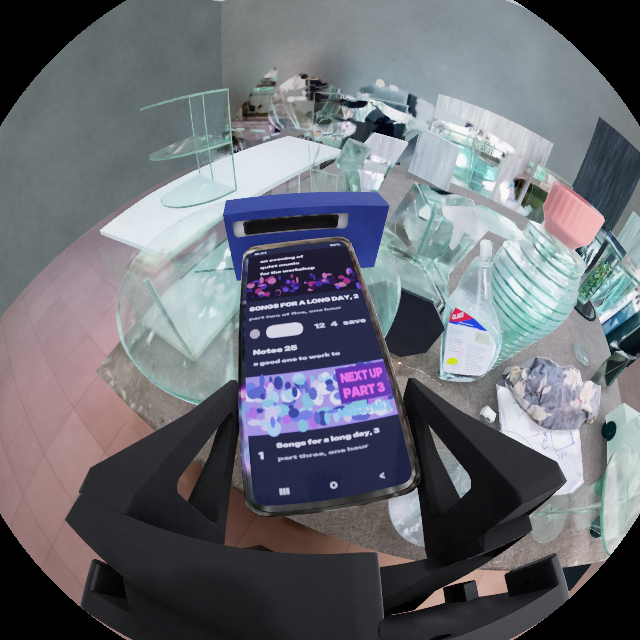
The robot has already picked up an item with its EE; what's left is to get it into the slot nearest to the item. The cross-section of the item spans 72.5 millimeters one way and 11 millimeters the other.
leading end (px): (296, 246)
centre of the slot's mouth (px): (291, 223)
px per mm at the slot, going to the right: 1.3
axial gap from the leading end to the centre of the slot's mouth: 26.7 mm
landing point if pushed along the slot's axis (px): (292, 226)
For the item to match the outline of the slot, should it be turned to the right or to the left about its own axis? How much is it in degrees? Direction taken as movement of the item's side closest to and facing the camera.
4.5° right
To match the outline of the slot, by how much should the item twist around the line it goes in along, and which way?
Clockwise, 4.5°.
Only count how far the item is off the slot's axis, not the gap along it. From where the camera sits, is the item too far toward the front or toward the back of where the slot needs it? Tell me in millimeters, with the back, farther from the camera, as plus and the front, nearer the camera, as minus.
+2.5 mm
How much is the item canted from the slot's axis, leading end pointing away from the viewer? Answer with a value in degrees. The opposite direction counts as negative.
-2.2
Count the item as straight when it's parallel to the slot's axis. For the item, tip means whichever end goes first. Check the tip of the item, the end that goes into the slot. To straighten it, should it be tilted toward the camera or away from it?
Away from it
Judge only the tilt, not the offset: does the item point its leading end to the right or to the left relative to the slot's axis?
right
